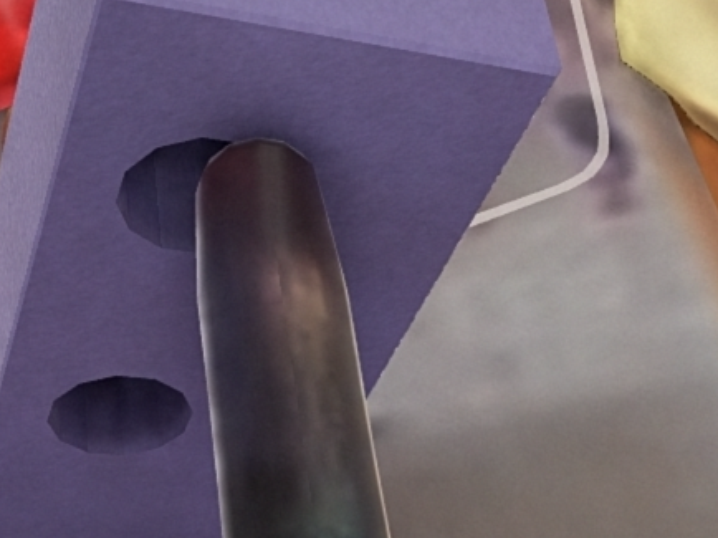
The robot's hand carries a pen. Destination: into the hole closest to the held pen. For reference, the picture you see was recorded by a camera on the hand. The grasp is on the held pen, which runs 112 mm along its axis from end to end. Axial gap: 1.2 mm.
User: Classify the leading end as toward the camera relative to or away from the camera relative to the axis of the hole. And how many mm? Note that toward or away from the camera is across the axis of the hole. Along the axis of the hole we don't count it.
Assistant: toward, 4.7 mm

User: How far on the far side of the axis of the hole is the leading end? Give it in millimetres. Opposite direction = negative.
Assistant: -4.7

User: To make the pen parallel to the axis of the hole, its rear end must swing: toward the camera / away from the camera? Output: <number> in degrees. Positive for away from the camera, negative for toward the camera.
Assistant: 0.3
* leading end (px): x=254, y=164
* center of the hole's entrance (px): x=203, y=198
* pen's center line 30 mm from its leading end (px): x=298, y=484
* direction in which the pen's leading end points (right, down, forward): [-0.15, -0.86, 0.49]
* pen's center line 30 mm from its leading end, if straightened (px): x=296, y=486
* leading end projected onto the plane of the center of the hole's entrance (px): x=253, y=153
